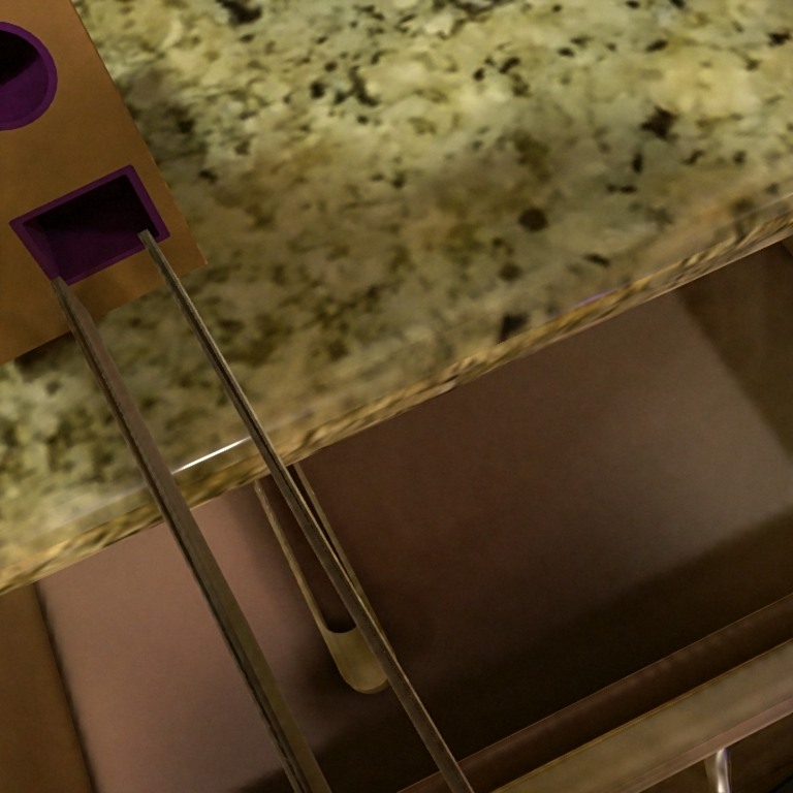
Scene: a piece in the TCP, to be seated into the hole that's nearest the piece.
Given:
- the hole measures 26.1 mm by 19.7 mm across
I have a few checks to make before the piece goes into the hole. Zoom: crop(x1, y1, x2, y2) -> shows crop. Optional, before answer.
crop(0, 80, 480, 560)
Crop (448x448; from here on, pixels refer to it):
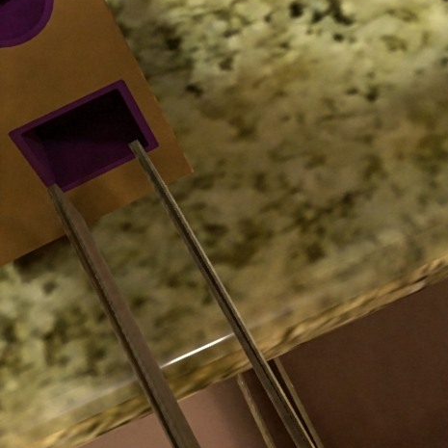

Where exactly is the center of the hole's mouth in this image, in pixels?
[87, 140]

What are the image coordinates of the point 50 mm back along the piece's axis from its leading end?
[183, 328]

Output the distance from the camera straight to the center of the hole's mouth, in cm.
22.9 cm

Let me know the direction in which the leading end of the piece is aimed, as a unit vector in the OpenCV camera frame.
[-0.50, -0.72, 0.48]

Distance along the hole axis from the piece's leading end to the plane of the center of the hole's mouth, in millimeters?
13 mm

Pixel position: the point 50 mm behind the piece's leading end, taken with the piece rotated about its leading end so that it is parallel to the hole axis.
[162, 317]

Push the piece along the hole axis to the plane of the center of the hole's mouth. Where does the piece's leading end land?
[92, 152]

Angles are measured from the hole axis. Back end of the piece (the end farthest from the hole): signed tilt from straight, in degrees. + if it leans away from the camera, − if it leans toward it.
7°

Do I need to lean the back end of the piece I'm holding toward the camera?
Yes.

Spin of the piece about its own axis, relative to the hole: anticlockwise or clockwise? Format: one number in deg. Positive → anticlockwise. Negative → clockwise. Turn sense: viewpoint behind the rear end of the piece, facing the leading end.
1

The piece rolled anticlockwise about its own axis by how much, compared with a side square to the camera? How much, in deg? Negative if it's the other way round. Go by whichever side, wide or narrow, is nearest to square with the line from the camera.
5

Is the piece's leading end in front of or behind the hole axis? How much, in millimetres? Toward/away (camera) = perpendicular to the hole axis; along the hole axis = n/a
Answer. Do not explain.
behind, 4 mm

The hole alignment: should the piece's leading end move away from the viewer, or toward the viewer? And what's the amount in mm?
toward, 4 mm

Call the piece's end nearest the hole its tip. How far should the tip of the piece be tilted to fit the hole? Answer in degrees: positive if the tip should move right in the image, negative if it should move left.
+4°

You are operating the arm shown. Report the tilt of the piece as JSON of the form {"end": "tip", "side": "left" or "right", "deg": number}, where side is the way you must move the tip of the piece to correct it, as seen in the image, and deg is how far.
{"end": "tip", "side": "right", "deg": 4}
